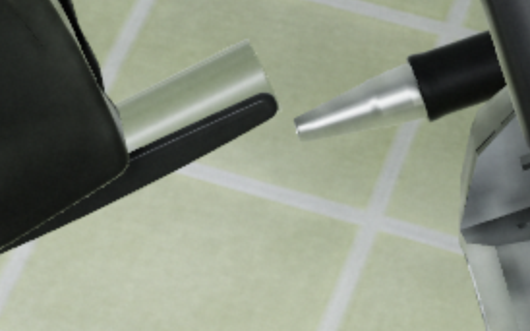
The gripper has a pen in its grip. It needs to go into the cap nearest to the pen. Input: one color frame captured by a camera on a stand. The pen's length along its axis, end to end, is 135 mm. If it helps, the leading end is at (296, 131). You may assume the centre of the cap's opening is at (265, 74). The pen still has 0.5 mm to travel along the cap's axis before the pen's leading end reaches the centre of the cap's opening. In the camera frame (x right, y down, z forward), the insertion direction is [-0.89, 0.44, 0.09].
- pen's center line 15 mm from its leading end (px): (414, 90)
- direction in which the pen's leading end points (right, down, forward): [-0.95, 0.32, 0.05]
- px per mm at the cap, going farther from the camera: 0.2
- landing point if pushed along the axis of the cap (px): (293, 132)
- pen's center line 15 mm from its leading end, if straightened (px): (408, 76)

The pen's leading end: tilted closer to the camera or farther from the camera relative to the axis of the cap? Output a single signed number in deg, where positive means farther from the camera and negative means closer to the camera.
-3

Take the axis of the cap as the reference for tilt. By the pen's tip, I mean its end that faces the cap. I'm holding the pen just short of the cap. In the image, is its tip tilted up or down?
Up
